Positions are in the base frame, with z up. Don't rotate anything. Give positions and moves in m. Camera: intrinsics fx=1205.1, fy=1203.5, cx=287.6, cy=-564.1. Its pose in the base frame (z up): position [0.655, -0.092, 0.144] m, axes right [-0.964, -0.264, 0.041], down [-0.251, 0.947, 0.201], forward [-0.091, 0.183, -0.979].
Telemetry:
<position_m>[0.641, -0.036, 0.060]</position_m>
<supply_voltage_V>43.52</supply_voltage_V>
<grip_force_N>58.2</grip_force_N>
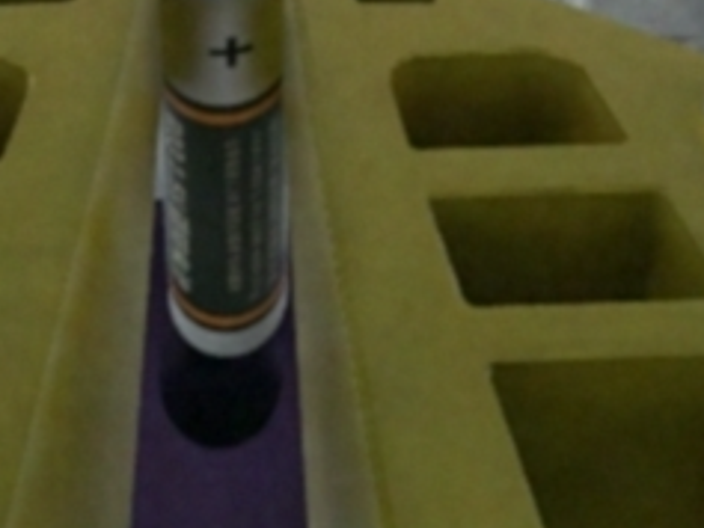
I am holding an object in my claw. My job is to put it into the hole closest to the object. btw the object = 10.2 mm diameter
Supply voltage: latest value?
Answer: 43.52 V
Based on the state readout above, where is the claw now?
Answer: [0.641, -0.036, 0.060]
